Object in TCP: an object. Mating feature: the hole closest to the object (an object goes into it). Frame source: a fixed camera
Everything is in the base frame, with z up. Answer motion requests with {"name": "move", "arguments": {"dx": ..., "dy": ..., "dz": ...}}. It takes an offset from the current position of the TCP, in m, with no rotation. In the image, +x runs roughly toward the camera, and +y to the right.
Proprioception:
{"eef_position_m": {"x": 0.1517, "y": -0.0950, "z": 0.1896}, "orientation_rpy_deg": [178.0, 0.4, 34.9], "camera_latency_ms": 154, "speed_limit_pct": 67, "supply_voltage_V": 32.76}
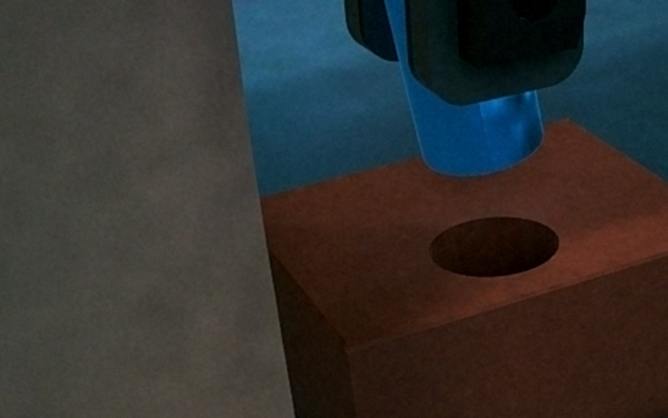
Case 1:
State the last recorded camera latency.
154 ms
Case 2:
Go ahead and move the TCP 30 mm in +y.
{"name": "move", "arguments": {"dx": 0.0000, "dy": 0.0300, "dz": 0.0000}}
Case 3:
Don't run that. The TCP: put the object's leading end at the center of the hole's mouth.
{"name": "move", "arguments": {"dx": 0.0055, "dy": 0.0013, "dz": -0.0129}}
